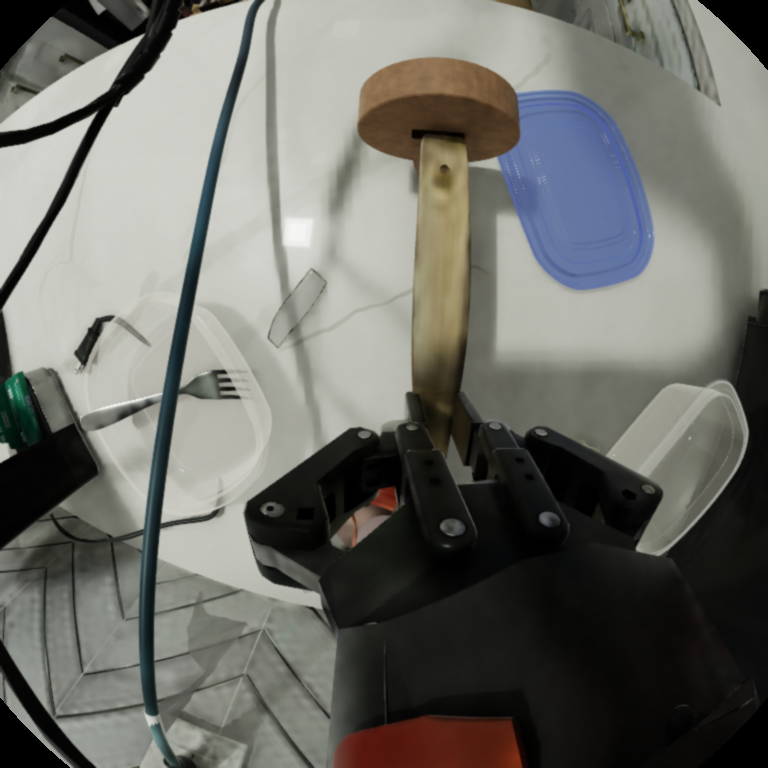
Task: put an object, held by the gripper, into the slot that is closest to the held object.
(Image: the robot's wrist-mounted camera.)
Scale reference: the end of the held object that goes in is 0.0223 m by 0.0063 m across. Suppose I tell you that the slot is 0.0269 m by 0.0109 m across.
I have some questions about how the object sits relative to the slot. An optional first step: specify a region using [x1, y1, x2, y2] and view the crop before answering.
[320, 30, 560, 270]
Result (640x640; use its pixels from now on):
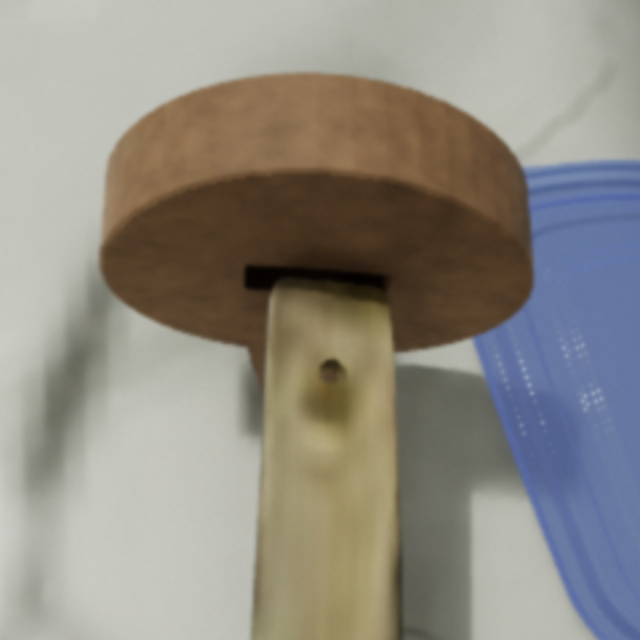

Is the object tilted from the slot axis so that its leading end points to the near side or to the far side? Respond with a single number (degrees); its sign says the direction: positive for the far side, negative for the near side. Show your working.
If it were straight, the object would be seen about 64° from end-on
It's seen about 63° from end-on
Its rear end leans 64 - 63 = 1° to the near side, so its leading end points to the far side
Answer: 1

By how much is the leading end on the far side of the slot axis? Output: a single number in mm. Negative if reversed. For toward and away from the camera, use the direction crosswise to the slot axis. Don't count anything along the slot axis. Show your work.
Leading end at (330, 286), slot at (316, 281)
Gap along the axis ≈ 2.1 mm
Pushed straight in, it lands at (330, 277)
Its miss has a component of 4.8 px to the near side
Scale that way ≈ 2.25 px/mm
Offset = 4.8 / 2.25 = 2.1 mm
Answer: -2.1

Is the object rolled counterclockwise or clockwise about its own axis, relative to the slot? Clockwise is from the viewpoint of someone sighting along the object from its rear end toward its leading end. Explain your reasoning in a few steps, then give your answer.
Across its leading end, its midline runs from (276, 280) to (383, 294)
Matched to the slot, that would run from (275, 282) to (384, 292)
So it's rolled about 5° clockwise
Answer: clockwise

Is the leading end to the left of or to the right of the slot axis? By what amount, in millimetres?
right, 2.5 mm

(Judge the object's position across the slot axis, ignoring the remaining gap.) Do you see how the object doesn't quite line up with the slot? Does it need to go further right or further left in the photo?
It needs to go further left.

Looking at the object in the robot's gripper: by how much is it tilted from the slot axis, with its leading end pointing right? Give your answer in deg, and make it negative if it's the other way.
1

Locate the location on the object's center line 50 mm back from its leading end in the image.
(319, 535)

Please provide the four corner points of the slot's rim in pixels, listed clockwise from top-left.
(244, 264), (392, 275), (384, 299), (244, 289)

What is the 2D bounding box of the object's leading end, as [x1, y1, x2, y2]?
[274, 272, 387, 301]

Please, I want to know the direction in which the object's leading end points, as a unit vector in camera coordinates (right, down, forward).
[0.06, -0.97, -0.25]

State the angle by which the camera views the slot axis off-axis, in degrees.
63°

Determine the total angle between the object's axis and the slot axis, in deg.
1°

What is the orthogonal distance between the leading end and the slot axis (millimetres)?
3.3 mm
